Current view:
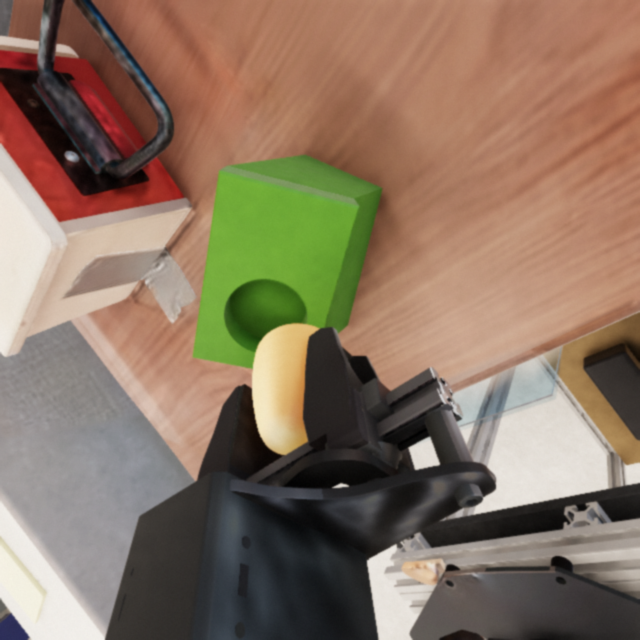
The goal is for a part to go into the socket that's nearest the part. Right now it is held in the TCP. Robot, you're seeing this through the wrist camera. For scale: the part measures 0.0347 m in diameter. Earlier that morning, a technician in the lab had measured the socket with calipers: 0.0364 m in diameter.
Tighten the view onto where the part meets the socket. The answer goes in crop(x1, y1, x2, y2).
crop(150, 250, 400, 500)
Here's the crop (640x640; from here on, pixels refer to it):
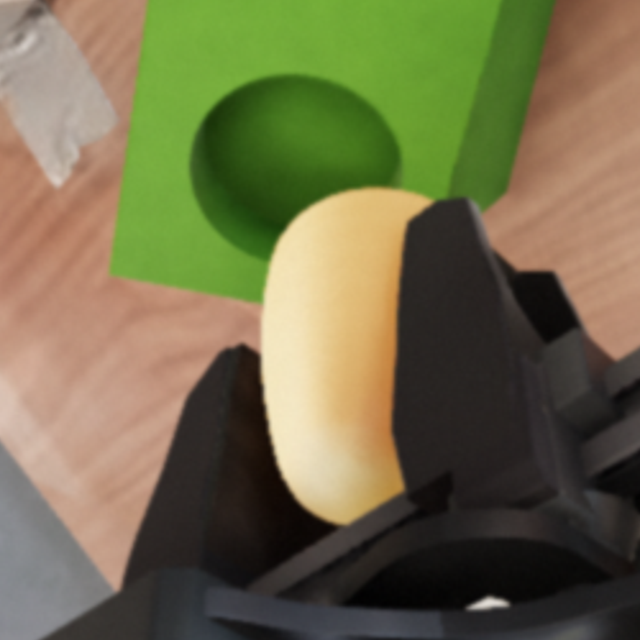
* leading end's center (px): [384, 284]
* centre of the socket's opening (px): [297, 174]
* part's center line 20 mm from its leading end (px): [369, 368]
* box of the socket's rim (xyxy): [189, 74, 403, 266]
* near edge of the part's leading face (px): [395, 185]
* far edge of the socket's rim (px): [290, 265]
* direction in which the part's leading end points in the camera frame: [0.06, -0.48, 0.88]
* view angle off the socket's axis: 26°
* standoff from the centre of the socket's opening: 26.5 mm
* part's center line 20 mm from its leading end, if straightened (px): [384, 361]
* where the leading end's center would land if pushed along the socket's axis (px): [385, 205]
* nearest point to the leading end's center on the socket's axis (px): [283, 249]

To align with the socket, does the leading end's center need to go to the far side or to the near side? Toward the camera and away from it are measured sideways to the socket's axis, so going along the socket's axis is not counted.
near side

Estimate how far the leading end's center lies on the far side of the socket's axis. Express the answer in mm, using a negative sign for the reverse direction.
4.6

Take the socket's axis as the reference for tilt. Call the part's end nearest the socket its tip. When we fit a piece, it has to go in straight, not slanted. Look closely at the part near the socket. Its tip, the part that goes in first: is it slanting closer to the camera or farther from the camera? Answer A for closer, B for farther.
A

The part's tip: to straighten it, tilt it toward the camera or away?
Away, by 4°.

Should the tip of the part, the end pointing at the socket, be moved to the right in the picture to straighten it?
No
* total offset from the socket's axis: 16.3 mm
